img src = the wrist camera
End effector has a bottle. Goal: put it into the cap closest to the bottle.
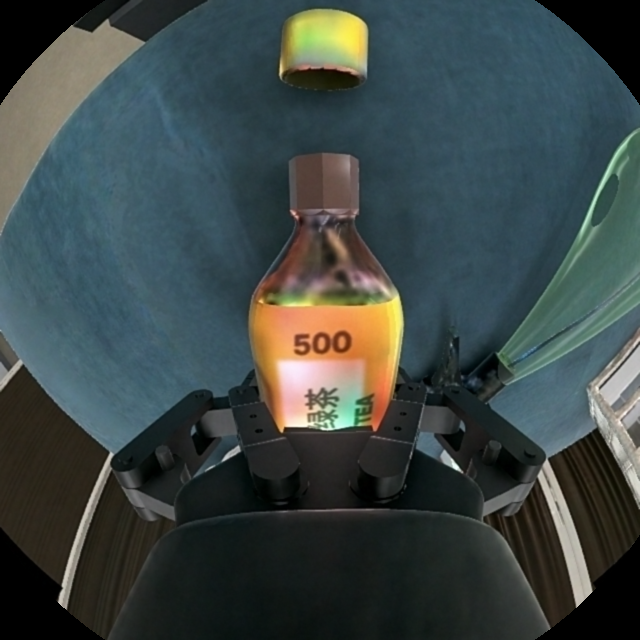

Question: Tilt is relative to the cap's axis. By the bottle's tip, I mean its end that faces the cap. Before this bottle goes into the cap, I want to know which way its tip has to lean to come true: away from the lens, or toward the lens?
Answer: Toward the lens
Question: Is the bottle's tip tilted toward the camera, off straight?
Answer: No.
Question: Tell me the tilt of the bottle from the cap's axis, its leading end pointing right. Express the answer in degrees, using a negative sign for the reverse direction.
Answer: -4
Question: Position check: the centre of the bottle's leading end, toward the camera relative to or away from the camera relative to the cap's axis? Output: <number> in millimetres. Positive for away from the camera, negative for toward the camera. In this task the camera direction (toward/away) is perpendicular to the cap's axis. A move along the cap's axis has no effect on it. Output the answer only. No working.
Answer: 2
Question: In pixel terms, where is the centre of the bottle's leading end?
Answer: [323, 159]
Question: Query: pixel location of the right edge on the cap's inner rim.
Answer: [360, 83]
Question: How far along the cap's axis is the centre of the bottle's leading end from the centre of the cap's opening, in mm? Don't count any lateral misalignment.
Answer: 34 mm
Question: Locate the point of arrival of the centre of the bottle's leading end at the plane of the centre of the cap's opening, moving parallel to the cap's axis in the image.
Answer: [327, 81]
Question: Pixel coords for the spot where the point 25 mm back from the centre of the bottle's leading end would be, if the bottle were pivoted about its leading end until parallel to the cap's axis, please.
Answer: [320, 218]
